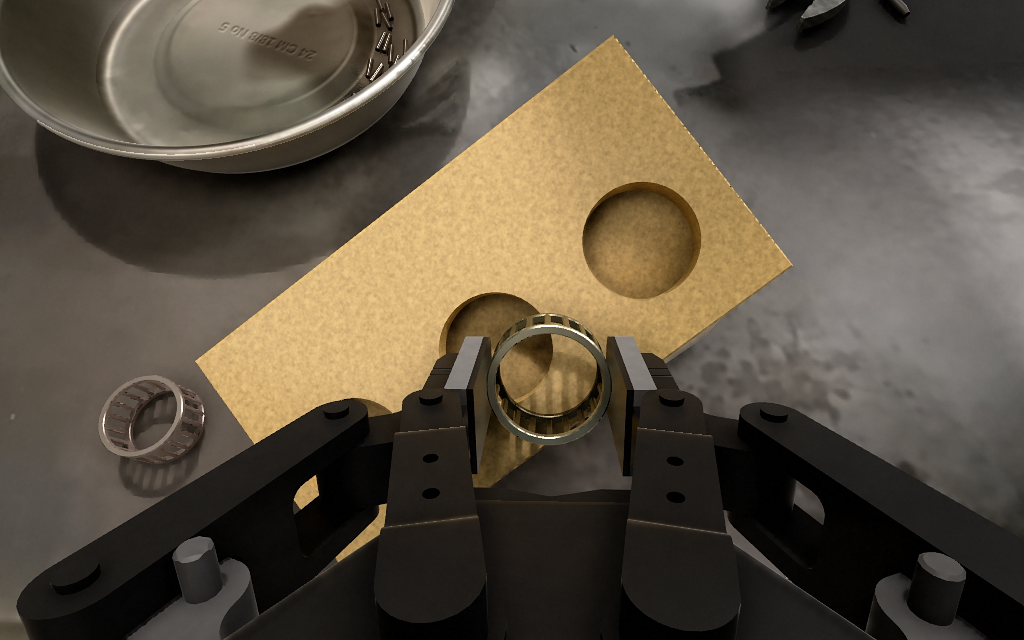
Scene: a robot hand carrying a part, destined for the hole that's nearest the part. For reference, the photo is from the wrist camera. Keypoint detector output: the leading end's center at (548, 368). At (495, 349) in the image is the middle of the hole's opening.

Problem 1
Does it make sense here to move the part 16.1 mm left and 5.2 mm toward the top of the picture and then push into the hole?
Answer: Not yet. Tilt the part's rear end 11° toward the top of the picture, pivoting on its leading end. Then make that move, and slide it straight in.

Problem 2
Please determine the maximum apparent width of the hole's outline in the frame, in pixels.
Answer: 115

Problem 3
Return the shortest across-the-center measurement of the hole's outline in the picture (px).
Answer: 113

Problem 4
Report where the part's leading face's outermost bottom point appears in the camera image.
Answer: (548, 421)

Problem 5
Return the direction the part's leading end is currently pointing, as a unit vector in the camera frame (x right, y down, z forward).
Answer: [0.06, -0.19, 0.98]

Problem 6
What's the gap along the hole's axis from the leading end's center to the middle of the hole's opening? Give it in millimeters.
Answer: Can't tell exactly from nearly end-on: probably 0 to 14 mm. A look from the side would help.

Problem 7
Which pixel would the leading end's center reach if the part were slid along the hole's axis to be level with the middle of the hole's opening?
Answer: (548, 366)

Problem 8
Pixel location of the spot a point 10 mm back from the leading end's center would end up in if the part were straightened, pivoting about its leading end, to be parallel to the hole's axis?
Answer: (547, 371)
